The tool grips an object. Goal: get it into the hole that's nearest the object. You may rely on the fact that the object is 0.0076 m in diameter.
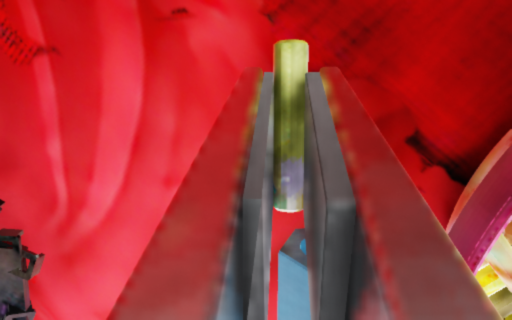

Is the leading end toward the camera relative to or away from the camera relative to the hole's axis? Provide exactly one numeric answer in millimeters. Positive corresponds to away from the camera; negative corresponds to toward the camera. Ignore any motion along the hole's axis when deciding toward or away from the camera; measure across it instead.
6.5
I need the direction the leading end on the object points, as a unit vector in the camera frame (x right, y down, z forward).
[0.00, 0.99, 0.13]
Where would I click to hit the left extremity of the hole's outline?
[299, 245]
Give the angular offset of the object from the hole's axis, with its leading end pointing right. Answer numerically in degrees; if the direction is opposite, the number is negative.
1
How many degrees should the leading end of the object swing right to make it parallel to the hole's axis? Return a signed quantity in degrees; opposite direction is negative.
-1
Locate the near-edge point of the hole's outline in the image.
[331, 263]
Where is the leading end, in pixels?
[289, 208]
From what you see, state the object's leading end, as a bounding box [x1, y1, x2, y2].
[272, 204, 305, 213]
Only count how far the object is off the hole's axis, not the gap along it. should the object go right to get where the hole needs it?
yes
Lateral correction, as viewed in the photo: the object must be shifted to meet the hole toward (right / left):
Right
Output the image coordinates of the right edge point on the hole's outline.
[361, 249]
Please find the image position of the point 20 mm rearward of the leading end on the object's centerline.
[290, 120]
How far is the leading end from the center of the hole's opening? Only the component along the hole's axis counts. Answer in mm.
5.5 mm
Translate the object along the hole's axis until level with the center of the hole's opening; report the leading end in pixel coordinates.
[288, 230]
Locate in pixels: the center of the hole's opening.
[330, 247]
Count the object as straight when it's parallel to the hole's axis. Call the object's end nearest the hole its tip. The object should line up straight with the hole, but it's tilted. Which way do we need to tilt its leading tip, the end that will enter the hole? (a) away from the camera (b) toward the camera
a
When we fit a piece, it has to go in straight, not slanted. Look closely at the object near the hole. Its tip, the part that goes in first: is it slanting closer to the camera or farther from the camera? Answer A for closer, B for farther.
A
